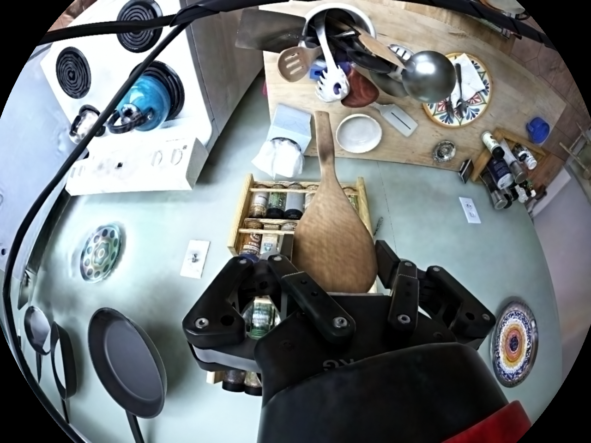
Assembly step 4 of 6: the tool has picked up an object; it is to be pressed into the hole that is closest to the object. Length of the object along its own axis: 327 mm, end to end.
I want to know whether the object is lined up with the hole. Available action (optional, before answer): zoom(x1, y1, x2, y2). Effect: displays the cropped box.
zoom(280, 60, 390, 170)
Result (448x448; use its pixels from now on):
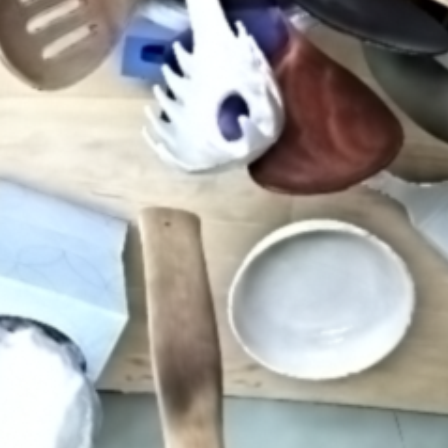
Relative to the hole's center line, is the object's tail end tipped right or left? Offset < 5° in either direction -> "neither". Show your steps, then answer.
Leading end at (168, 215)
50 mm back along its center line: (173, 258)
If it were straight, that would be at (171, 274)
The difference has a component of 3.4 px right
At about 2.56 px/mm, that's 3.4 / 2.56 = 1.3 mm
Its tail end leans asin(1.3 / 50) = 1° that way, so its leading end points left
Answer: neither
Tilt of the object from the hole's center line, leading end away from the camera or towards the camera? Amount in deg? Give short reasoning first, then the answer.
If it were straight, the object would be seen about 29° from end-on
It's seen about 20° from end-on
Its tail end leans 29 - 20 = 9° towards the camera, so its leading end points away from the camera
Answer: Away, 9°
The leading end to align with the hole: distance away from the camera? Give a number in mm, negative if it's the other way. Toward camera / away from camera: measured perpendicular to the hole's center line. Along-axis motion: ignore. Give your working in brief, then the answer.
Leading end at (168, 215), hole at (165, 55)
Gap along the axis ≈ 223.5 mm
Pushed straight in, it lands at (160, 58)
Its miss has a component of 2.8 px away from the camera
Scale that way ≈ 1.39 px/mm
Offset = 2.8 / 1.39 = 2.0 mm
Answer: -2.0
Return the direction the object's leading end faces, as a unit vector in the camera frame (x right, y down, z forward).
[0.06, -0.75, 0.65]
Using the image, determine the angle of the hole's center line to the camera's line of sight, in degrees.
18°
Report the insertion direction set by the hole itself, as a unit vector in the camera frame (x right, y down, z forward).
[0.07, -0.84, 0.53]
